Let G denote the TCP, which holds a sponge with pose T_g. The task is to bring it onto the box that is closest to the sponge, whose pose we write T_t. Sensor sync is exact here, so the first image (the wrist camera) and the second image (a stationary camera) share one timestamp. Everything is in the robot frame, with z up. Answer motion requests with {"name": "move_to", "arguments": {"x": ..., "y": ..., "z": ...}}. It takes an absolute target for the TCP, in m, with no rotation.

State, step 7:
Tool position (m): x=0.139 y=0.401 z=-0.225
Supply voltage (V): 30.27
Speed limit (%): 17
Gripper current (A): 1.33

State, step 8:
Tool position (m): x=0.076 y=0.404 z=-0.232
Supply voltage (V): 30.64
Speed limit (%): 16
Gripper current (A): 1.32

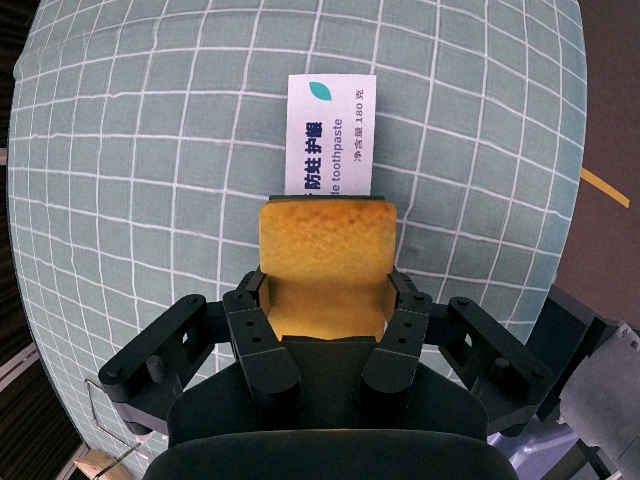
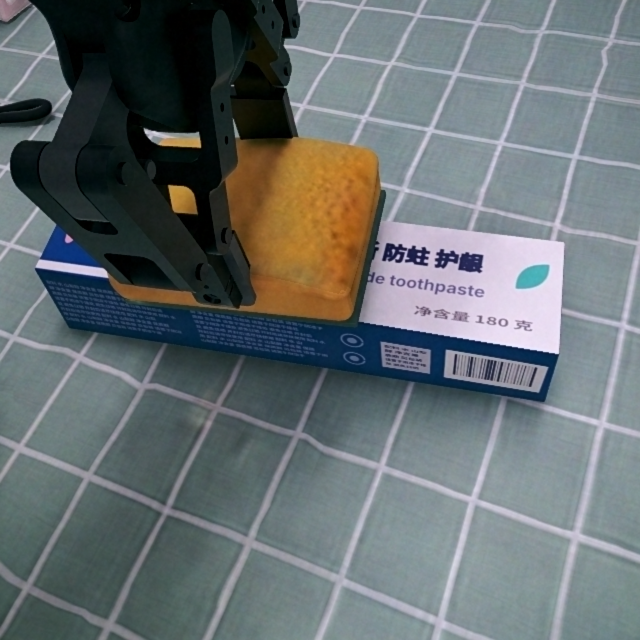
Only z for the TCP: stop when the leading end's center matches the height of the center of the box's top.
{"name": "move_to", "arguments": {"x": 0.076, "y": 0.404, "z": -0.236}}
